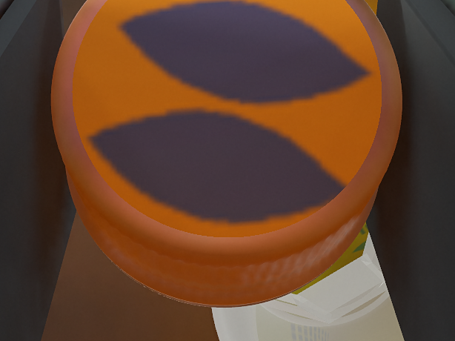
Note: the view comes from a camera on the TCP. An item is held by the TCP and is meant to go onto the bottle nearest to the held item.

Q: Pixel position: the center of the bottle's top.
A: (287,200)
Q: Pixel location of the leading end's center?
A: (223,154)
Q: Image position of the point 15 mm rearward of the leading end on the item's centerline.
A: (226,105)
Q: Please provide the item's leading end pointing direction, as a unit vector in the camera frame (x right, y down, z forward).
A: [-0.02, 0.26, 0.96]
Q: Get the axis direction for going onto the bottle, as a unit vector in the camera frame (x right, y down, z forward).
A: [0.36, 0.27, 0.89]
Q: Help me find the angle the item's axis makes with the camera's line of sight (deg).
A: 18°
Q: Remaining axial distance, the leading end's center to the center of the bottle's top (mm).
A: 21.3 mm
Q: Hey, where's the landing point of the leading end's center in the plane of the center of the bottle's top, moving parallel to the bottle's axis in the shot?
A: (279,203)
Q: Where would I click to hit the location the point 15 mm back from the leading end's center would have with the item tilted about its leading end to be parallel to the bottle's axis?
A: (167,105)
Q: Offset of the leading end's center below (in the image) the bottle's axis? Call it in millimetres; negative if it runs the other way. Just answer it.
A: 0.4
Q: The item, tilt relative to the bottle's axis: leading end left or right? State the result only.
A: Left
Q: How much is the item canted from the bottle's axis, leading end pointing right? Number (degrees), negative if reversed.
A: -22
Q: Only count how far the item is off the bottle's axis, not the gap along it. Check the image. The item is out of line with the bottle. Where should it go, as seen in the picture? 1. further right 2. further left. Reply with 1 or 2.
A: 1
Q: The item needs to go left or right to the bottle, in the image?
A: Right
